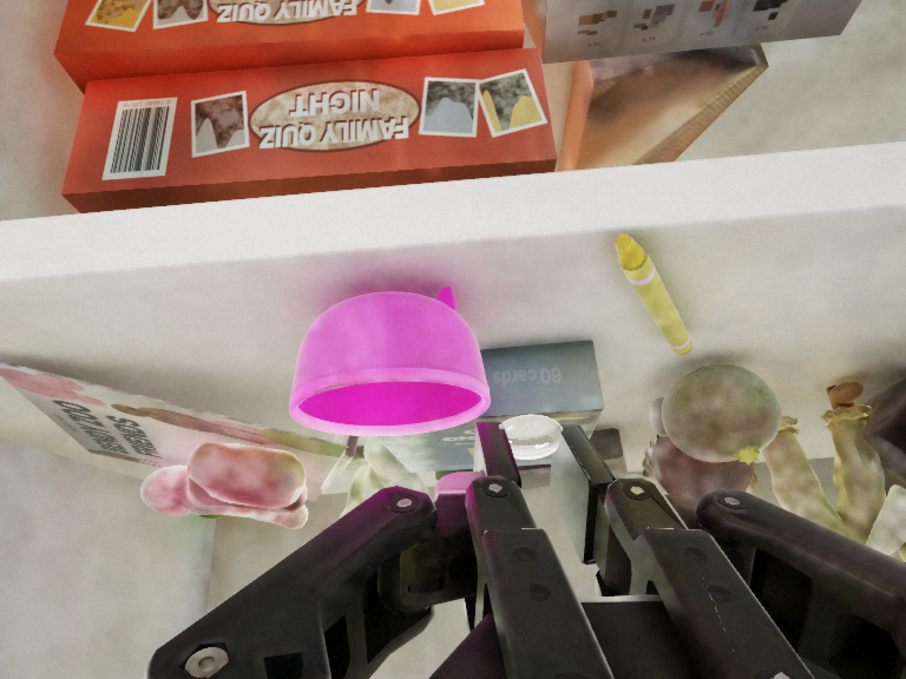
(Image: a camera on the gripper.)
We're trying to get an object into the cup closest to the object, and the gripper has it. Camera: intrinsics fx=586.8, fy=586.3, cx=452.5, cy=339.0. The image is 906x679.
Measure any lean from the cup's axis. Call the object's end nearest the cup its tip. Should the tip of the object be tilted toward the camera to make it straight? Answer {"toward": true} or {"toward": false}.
{"toward": true}

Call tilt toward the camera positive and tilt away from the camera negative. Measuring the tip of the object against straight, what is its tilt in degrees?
-13°

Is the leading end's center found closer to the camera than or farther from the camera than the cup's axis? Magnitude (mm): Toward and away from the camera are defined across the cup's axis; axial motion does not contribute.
3.5 mm closer

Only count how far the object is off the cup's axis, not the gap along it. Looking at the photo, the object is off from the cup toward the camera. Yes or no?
Yes
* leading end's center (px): (527, 427)
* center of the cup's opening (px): (391, 411)
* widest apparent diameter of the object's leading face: 66 px
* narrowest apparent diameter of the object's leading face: 30 px
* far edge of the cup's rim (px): (401, 433)
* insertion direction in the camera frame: [-0.06, -0.92, 0.39]
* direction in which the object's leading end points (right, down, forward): [-0.02, -0.81, 0.59]
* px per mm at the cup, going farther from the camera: 1.0
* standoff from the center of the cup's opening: 8.3 mm
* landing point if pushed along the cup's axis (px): (524, 399)
